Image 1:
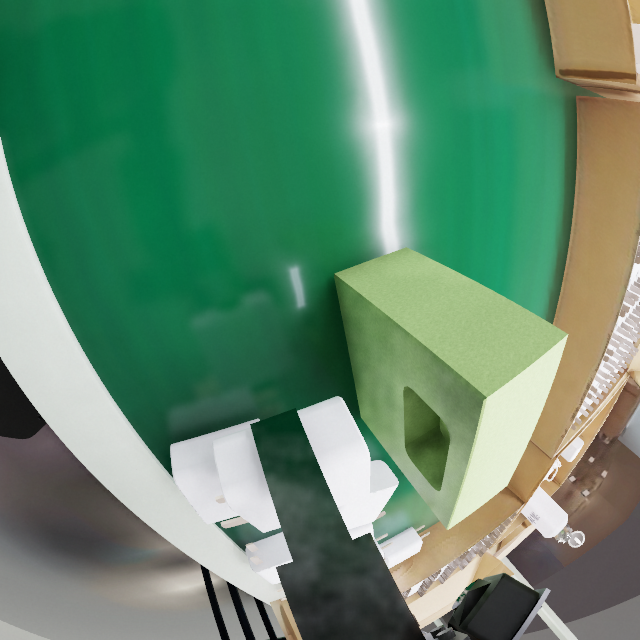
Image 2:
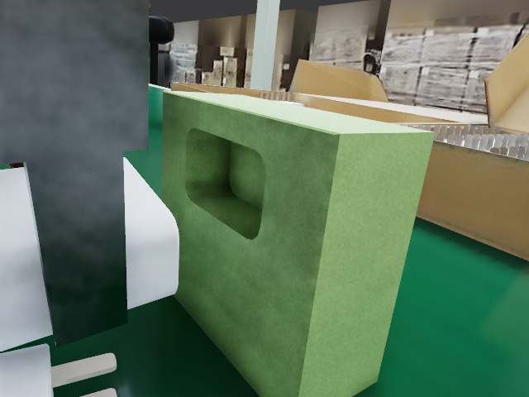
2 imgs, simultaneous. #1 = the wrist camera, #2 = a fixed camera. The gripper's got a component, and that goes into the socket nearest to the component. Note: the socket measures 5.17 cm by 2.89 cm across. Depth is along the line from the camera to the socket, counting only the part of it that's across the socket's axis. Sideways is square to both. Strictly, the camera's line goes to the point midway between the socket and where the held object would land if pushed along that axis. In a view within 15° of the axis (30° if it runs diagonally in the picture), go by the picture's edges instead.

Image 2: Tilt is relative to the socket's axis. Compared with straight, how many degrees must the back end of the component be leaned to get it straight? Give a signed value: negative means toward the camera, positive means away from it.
-3°
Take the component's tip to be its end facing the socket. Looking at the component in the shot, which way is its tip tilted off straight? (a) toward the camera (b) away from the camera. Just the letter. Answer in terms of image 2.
a
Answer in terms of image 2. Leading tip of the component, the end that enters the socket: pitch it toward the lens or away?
Away
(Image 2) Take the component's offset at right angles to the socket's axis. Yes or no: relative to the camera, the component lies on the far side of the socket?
Yes
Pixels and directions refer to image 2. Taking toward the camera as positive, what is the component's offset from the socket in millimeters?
-6.0 mm
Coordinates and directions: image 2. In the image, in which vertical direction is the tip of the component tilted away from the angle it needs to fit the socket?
Up
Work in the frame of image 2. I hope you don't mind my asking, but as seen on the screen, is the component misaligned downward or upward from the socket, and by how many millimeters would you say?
Downward, 10.6 mm
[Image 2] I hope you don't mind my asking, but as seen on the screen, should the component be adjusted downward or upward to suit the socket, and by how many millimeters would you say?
Upward, 10.6 mm
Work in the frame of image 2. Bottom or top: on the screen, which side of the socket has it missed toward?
bottom
